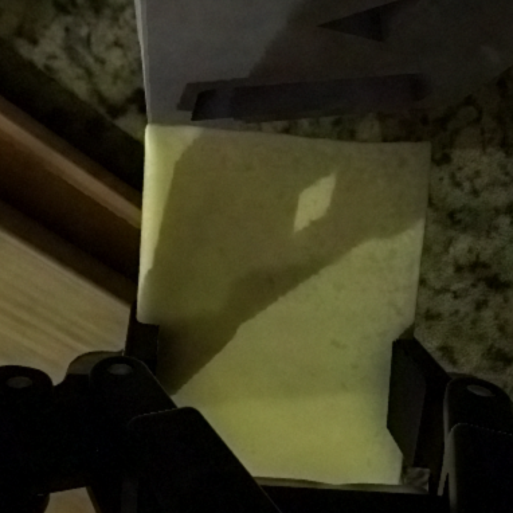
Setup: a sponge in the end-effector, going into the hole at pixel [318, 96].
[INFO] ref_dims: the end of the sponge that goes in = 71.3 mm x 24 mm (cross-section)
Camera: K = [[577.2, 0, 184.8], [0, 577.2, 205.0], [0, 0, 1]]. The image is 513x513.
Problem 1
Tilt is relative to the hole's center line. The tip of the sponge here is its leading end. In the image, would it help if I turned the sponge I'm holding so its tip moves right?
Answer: No

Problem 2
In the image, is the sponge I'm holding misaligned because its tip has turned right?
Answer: Yes

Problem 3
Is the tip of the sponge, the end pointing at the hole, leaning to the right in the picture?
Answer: Yes

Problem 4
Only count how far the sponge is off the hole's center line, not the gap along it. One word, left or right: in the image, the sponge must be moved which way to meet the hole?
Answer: right

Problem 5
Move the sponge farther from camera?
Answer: Yes

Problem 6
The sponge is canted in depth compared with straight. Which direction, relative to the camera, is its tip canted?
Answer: Toward the camera

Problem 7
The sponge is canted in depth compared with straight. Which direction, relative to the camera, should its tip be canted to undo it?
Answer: Away from the camera

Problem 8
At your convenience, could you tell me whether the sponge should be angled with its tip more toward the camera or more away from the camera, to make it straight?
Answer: Away
